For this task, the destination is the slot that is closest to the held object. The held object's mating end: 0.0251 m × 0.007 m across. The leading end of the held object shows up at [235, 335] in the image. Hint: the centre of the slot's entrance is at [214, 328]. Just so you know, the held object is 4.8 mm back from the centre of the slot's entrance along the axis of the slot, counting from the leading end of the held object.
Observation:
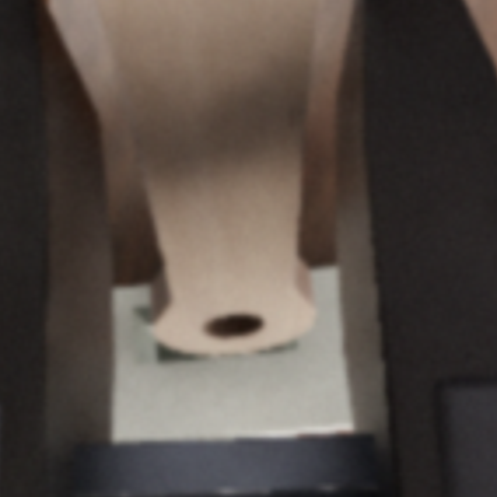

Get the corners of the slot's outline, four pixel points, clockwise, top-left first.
[131, 307], [292, 291], [298, 349], [136, 365]

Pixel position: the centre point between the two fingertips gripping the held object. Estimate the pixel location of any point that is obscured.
[212, 29]

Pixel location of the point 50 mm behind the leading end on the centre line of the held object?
[221, 175]

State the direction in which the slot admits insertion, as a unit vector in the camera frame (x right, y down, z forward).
[0.03, 0.12, 0.99]

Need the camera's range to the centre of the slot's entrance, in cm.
14.6 cm

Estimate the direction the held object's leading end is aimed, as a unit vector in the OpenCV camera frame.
[0.05, 0.34, 0.94]

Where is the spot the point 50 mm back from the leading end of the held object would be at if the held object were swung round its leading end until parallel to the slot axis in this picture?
[229, 275]

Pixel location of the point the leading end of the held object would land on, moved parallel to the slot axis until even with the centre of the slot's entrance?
[235, 338]

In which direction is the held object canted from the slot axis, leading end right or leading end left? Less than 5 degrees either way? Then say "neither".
neither

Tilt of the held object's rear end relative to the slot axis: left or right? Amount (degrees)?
left, 1 degree

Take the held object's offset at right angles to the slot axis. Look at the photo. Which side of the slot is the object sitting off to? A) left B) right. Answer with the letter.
B

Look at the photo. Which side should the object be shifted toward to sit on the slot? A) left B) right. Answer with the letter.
A

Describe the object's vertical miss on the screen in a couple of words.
Too far down

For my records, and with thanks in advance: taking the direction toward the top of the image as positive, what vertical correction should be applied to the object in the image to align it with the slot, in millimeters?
+1.8 mm

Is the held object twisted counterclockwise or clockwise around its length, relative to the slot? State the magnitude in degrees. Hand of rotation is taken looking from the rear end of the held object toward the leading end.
0 degrees

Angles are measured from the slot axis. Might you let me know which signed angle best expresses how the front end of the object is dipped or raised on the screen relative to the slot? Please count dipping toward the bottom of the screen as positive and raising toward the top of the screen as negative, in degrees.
+13°

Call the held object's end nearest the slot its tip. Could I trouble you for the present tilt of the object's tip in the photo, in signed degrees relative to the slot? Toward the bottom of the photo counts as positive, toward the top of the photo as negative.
+13°

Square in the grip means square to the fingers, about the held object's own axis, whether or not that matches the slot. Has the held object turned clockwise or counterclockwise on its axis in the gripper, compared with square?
counterclockwise

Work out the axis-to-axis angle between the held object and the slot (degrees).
13 degrees
